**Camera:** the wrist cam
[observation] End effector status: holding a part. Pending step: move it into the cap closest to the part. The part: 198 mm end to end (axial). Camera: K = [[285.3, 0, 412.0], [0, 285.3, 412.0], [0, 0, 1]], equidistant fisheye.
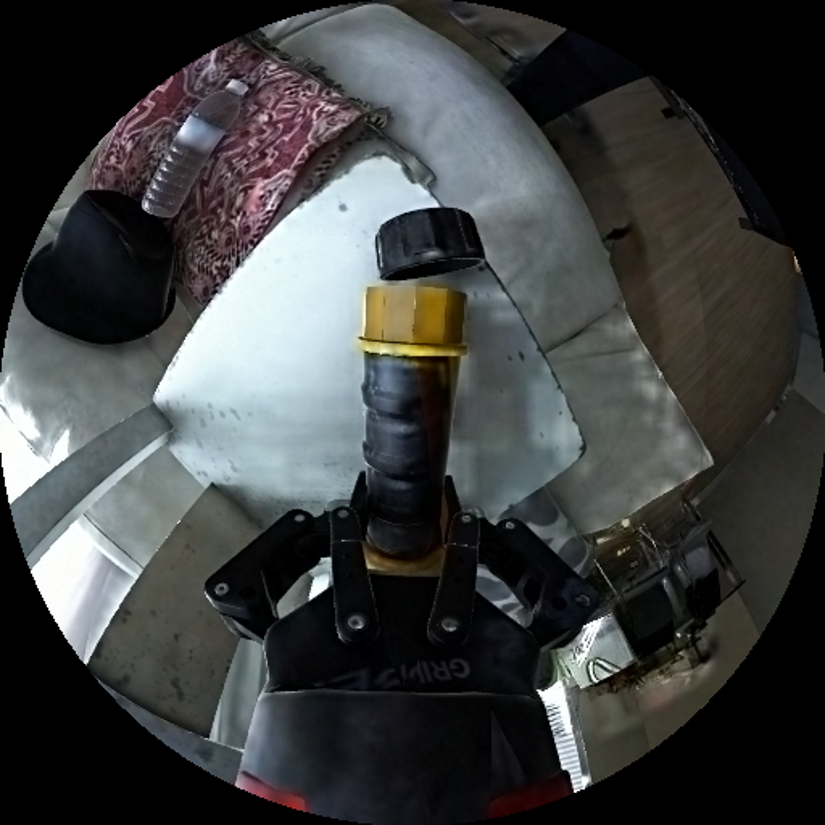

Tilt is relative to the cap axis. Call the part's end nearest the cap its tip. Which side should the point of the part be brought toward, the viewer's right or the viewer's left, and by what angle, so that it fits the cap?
The viewer's left, 14°
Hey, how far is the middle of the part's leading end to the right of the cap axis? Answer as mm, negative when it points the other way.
-10
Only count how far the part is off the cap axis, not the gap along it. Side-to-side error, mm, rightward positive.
-10 mm
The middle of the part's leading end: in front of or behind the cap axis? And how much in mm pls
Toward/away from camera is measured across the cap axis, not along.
Hard to tell from this view: probably between 19 mm in front and 5 mm behind. I'd look again from closer, or from another side.
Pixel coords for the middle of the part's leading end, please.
(416, 291)
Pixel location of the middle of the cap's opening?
(433, 269)
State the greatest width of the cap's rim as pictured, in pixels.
97
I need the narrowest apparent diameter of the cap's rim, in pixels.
13
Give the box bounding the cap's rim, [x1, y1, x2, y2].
[385, 258, 481, 280]
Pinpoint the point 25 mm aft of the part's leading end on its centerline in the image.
(412, 346)
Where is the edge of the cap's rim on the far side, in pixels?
(432, 275)
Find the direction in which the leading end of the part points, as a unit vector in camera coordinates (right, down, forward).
[0.06, -0.94, -0.33]
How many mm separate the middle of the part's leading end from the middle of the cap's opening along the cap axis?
10 mm
